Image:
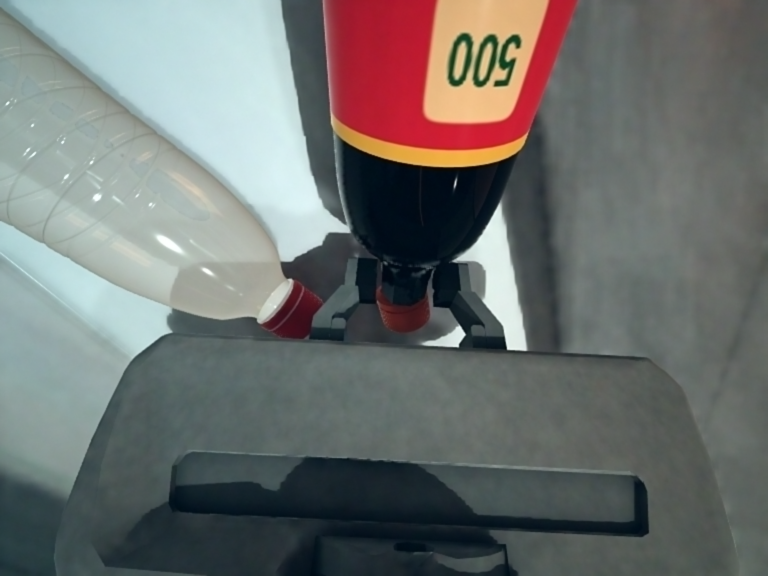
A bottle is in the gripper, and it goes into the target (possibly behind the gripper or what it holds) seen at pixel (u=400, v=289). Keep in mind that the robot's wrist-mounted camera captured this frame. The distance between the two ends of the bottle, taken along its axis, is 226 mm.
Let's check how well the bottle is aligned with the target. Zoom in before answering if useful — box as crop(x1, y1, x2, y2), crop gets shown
crop(280, 110, 520, 350)
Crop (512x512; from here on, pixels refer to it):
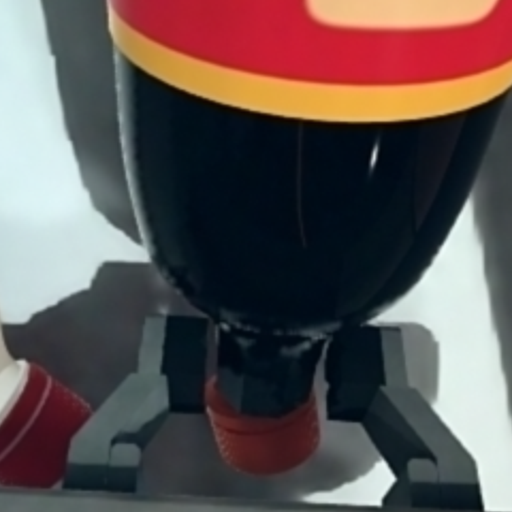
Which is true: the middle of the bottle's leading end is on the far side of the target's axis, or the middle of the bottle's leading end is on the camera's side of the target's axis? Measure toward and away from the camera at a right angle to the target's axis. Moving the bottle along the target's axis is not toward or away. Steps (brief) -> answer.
Leading end at [263, 381], target at [257, 383]
Gap along the axis ≈ 6.2 mm
Pushed straight in, it lands at [267, 401]
Its miss has a component of 19.1 px towards the camera
Scale that way ≈ 2.1 px/mm
Offset = 19.1 / 2.1 = 9.1 mm
=> Camera's side
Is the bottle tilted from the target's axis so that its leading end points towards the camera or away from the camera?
Away
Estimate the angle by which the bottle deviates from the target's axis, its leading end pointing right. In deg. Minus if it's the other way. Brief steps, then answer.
Leading end at [263, 381]
50 mm back along its center line: [287, 211]
If it were straight, that would be at [223, 189]
The difference has a component of 55.5 px right
At about 4.9 px/mm, that's 55.5 / 4.9 = 11.3 mm
Its tail end leans asin(11.3 / 50) = 13° that way, so its leading end points left
=> -13
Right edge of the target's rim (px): [304, 373]
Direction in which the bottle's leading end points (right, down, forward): [-0.05, 0.67, 0.74]
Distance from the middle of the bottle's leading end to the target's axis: 9.2 mm
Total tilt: 21°
